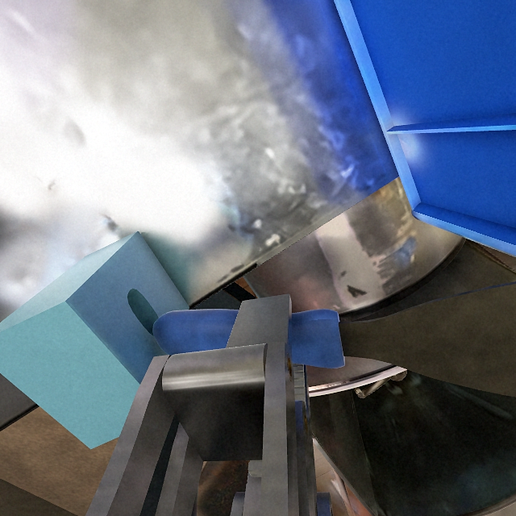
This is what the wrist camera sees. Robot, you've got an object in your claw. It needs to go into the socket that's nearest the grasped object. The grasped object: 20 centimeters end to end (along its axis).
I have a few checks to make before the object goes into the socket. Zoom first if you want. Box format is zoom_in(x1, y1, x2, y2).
zoom_in(60, 170, 380, 490)
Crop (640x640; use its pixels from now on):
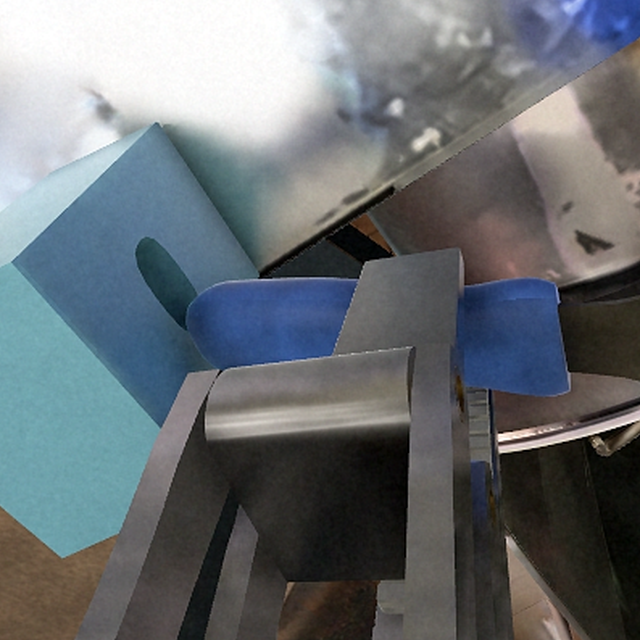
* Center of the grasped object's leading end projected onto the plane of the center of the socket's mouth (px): [187, 335]
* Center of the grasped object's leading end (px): [199, 329]

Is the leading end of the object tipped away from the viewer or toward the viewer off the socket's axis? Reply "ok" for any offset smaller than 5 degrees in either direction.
Away
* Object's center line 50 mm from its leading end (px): [346, 333]

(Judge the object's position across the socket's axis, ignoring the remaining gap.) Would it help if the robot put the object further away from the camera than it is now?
Yes

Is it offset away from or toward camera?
Toward
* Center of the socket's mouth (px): [171, 285]
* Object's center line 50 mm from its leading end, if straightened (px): [349, 260]

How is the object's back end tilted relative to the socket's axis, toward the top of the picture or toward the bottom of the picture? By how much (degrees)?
Down, 19 degrees

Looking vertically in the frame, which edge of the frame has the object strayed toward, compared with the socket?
The bottom edge

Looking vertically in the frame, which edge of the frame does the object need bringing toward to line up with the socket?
The top edge
